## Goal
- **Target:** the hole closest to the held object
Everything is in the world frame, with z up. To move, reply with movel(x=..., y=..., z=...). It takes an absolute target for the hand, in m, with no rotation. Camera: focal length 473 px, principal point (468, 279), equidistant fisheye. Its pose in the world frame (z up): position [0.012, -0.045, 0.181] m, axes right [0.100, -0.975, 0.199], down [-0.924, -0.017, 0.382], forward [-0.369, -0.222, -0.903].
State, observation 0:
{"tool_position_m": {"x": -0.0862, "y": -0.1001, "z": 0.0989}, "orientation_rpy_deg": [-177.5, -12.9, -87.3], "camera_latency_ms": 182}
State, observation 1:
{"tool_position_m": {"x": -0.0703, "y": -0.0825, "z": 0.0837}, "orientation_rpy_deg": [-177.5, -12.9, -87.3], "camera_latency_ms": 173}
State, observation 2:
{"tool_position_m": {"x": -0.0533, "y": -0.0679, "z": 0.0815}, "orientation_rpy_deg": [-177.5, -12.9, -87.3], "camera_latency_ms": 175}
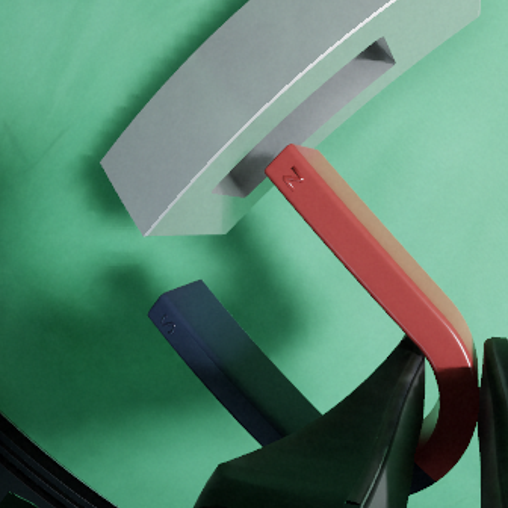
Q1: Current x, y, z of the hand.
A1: {"x": -0.0533, "y": -0.0679, "z": 0.0815}
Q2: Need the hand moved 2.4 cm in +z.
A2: movel(x=-0.0533, y=-0.0679, z=0.1055)
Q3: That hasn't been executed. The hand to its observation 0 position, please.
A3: movel(x=-0.0862, y=-0.1001, z=0.0989)
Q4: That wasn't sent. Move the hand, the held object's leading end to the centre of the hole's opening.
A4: movel(x=-0.0279, y=-0.0856, z=0.0642)
